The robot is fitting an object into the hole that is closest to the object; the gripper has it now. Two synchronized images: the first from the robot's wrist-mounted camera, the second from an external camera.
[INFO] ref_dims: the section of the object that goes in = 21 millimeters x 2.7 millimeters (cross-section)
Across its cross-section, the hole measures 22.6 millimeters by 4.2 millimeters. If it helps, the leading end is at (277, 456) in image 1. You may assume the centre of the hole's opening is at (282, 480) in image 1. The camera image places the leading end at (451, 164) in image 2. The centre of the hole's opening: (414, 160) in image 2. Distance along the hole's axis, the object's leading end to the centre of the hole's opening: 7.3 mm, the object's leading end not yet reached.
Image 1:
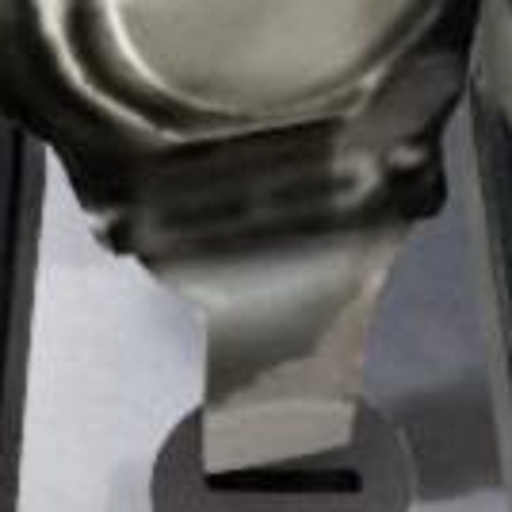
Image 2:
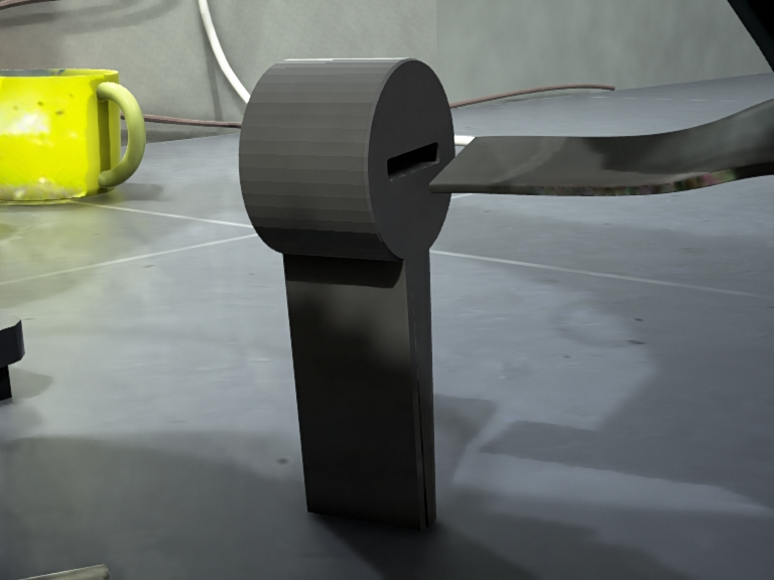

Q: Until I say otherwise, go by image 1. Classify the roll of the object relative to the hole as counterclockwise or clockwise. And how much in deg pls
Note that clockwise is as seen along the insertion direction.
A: counterclockwise, 17 degrees
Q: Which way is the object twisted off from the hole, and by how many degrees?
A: Counterclockwise, 17°
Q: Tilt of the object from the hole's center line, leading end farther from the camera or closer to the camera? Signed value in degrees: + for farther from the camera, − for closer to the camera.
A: 0
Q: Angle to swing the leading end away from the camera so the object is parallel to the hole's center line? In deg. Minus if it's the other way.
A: 0
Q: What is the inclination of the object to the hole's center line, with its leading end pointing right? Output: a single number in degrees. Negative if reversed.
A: 0
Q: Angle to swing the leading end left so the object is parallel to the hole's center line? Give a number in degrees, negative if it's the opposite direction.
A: 0
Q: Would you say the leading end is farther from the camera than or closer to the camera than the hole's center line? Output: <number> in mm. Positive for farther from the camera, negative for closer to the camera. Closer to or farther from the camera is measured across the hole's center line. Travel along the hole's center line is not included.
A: +1
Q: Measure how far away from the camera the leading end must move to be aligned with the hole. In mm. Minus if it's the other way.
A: -1
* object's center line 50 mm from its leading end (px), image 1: (263, 254)
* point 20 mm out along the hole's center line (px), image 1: (277, 417)
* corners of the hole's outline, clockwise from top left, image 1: (205, 466), (361, 468), (361, 493), (203, 490)
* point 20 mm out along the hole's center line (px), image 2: (513, 163)
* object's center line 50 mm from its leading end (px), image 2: (719, 170)
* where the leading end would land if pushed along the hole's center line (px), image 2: (415, 163)
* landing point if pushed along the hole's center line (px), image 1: (279, 477)
